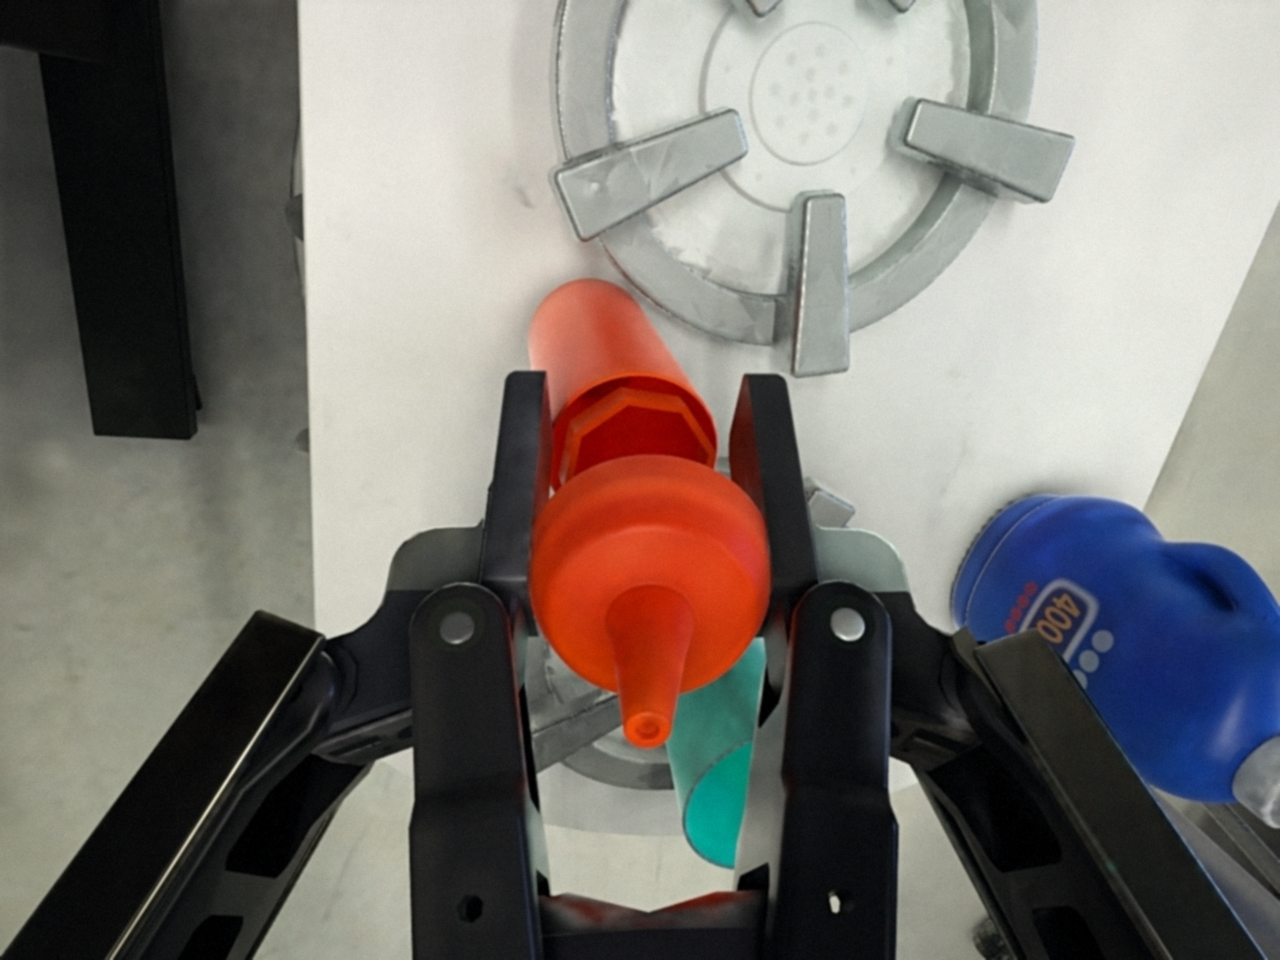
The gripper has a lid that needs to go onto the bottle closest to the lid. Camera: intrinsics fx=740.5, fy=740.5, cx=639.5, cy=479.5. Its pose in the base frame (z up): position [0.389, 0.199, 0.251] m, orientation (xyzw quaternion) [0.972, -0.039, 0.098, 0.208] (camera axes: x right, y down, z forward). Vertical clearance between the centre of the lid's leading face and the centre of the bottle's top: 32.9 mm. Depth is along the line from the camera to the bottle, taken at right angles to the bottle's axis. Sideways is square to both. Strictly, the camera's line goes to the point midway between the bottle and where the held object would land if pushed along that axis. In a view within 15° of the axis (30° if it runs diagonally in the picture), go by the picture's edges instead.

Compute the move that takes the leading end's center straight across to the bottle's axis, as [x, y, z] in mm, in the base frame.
[5.8, 0.1, 0.0]
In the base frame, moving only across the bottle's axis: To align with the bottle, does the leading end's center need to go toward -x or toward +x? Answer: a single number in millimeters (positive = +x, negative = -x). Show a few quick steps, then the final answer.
Move to the right ≈ 5.4 mm, along [0.93, 0.36, 0.00]
Move further from the camera ≈ 2.0 mm, along [0.36, -0.93, 0.00]
x: 5.4 × 0.93 + 2.0 × 0.36 = 5.7 mm
Answer: 5.7
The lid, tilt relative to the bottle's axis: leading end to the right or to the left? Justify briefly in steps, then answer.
Leading end at (649, 564)
30 mm back along its center line: (658, 709)
If it were straight, that would be at (709, 702)
The difference has a component of 49.1 px to the left
At about 9.22 px/mm, that's 49.1 / 9.22 = 5.3 mm
Its back end leans asin(5.3 / 30) = 10° that way, so its leading end points to the right
Answer: right
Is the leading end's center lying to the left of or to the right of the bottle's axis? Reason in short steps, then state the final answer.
Leading end at (649, 564), bottle at (641, 471)
Gap along the axis ≈ 32.9 mm
Pushed straight on, it lands at (610, 475)
Its miss has a component of 29.4 px to the left
Scale that way ≈ 5.39 px/mm
Offset = 29.4 / 5.39 = 5.5 mm
Answer: left
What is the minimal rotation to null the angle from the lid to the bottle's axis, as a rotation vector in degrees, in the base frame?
[-1, 11, 0]
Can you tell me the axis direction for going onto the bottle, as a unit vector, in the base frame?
[0.00, 0.00, -1.00]
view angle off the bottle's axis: 26°
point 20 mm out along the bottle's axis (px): (666, 519)
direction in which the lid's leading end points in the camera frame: [-0.02, -0.42, 0.91]
